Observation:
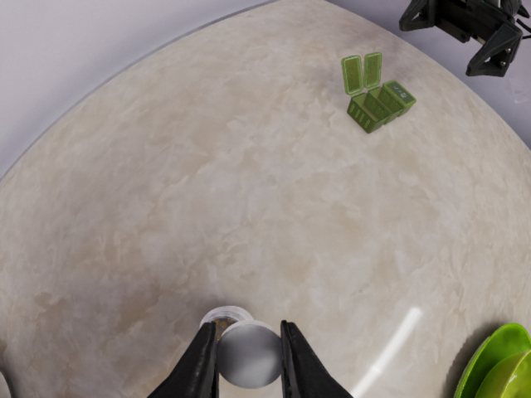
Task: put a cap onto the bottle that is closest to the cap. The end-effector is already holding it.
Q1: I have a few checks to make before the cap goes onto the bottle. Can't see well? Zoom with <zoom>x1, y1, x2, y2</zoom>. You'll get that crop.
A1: <zoom>180, 248, 330, 398</zoom>
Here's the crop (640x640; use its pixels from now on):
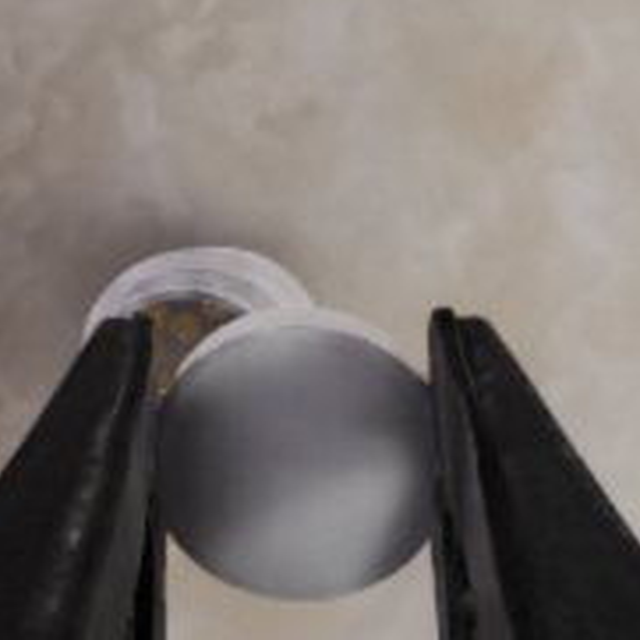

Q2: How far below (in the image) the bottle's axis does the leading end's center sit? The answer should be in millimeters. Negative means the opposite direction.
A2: 2

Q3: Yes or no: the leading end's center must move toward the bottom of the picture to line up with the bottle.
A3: no

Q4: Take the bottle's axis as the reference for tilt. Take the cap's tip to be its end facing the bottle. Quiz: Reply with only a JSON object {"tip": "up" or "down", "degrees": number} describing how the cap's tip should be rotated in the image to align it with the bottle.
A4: {"tip": "down", "degrees": 4}

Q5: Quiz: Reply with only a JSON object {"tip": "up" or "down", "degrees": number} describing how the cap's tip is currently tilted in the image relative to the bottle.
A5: {"tip": "up", "degrees": 4}

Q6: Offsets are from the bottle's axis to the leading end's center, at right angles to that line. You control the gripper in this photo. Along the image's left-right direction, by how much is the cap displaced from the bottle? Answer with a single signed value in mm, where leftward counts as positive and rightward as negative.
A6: -14 mm

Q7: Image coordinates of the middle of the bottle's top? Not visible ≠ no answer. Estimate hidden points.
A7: (184, 384)

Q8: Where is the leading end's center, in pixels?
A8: (300, 436)

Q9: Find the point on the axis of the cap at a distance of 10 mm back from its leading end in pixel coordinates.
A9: (300, 462)

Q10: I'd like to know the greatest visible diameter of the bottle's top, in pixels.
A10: 199 px

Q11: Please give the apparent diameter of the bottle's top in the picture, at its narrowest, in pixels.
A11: 184 px

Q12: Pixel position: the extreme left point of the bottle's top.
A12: (85, 377)

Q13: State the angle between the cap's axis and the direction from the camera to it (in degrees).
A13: 15°

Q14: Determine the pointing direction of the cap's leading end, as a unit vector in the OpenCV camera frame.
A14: [-0.06, 0.34, 0.94]

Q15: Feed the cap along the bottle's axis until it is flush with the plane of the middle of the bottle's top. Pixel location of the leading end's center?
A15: (302, 406)

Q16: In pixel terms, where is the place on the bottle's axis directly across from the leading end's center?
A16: (161, 410)
